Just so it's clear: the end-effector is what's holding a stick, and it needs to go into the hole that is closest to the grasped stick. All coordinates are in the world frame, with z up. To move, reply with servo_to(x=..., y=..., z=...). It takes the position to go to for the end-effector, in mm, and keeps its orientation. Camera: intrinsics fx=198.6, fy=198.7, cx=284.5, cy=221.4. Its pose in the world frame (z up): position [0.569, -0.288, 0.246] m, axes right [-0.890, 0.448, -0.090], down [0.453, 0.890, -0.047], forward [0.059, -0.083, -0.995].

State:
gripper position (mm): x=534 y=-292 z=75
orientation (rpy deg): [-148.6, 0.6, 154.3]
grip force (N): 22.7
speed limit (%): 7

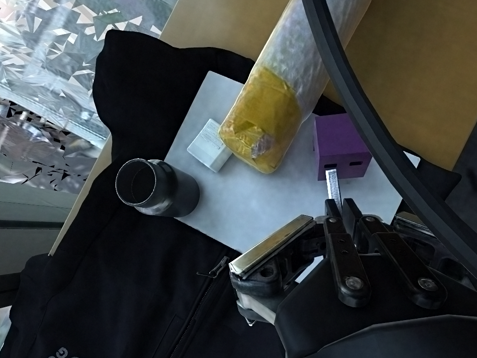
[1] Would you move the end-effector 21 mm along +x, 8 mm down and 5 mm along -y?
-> servo_to(x=555, y=-297, z=67)
